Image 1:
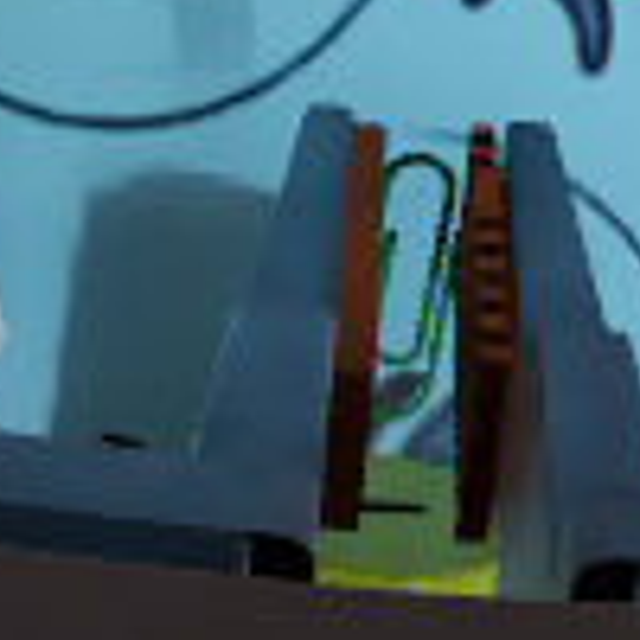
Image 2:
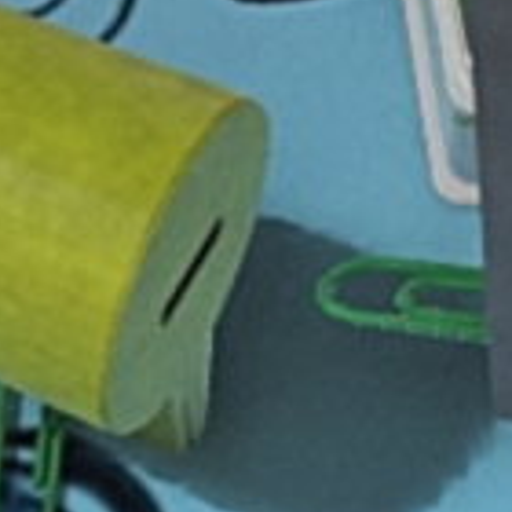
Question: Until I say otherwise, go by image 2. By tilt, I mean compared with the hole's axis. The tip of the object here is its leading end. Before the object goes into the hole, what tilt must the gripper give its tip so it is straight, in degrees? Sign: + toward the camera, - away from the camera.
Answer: +13°

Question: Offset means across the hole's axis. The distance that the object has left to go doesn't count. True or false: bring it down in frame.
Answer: True

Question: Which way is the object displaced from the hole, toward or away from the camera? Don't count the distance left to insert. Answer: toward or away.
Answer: toward

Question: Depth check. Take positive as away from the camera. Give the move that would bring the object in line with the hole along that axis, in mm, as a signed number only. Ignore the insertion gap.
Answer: +1.3

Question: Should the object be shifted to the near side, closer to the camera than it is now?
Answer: No

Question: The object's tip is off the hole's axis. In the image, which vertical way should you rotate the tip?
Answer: Up

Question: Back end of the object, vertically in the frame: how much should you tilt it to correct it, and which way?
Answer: 13°, down

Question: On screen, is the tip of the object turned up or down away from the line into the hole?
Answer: down

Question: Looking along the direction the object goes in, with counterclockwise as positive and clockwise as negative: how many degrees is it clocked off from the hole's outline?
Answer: -17°

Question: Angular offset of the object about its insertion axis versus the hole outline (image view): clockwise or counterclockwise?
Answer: clockwise
